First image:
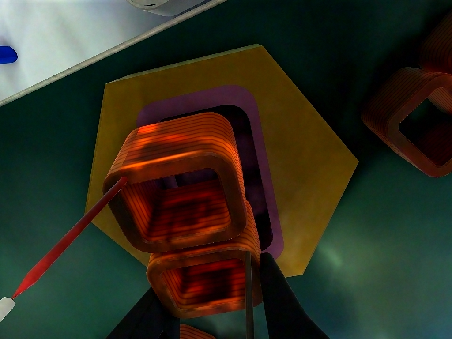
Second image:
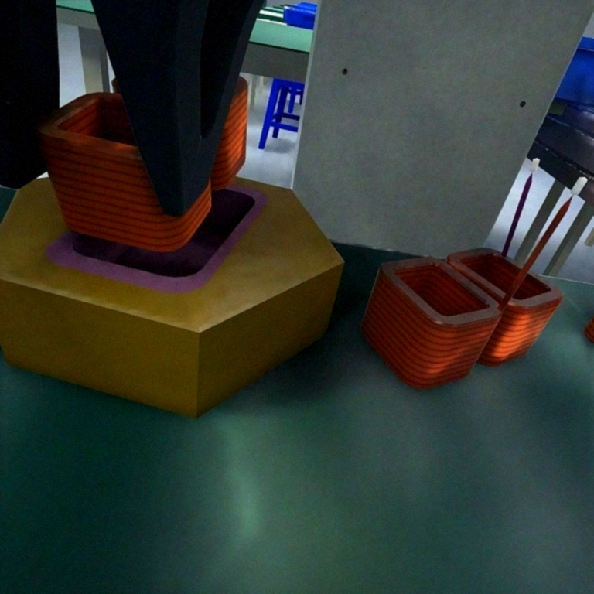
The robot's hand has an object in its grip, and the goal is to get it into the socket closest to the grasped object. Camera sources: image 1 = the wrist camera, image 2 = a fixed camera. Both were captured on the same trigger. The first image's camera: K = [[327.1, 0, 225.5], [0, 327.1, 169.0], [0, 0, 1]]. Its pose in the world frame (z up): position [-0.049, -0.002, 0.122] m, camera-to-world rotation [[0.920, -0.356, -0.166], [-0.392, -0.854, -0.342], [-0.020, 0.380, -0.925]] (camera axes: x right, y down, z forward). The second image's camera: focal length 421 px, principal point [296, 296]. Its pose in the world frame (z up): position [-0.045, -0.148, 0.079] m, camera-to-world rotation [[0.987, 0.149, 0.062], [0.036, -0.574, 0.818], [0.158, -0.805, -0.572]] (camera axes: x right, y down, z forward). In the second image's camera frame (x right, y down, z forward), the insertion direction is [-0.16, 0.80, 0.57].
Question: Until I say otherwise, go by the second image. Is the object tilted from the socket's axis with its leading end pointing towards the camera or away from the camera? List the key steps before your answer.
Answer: If it were straight, the object would be seen about 68° from end-on
It's seen about 59° from end-on
Its tail end leans 68 - 59 = 9° towards the camera, so its leading end points away from the camera
Answer: Away
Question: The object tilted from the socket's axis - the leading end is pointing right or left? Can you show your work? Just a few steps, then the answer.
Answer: Leading end at [166, 185]
10 mm back along its center line: [162, 150]
If it were straight, that would be at [166, 148]
The difference has a component of 3.2 px left
At about 4.18 px/mm, that's 3.2 / 4.18 = 0.8 mm
Its tail end leans asin(0.8 / 10) = 5° that way, so its leading end points right
Answer: Right
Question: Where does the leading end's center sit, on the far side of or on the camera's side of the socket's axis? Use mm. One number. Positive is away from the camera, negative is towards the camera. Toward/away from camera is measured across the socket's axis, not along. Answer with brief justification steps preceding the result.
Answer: The second image: leading end at [166, 185], socket at [177, 218]
The first image: leading end at [198, 196], socket at [215, 191]
Let g be the gap along the axis, d the offset away from the second image's camera, and s the offset to the right in the second image
s ≈ -2.6 mm
In the second image it looks 8.4 mm out along the axis: 0.9 g + 0.44 d + 0.01 s = 8.4
In the first image it looks 2.3 mm out along the axis: 0.44 g - 0.63 d - 0.64 s = 2.3
Solving: g = 7.3 mm, d = 4.1 mm
Answer: +4.1
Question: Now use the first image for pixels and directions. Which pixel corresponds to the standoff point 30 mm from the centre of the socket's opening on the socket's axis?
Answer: [209, 245]
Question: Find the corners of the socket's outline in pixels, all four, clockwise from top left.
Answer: [144, 122], [245, 100], [276, 249], [191, 264]
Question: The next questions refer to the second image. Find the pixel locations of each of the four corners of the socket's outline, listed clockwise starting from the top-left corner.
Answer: [57, 249], [168, 175], [260, 197], [190, 283]
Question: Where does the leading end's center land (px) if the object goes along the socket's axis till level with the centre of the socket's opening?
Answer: [167, 211]
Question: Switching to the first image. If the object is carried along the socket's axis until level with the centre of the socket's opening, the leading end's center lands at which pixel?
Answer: [201, 186]
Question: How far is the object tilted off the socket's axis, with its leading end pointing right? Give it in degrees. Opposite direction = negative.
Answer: -4
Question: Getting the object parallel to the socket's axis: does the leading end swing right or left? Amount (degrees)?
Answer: 4 deg right
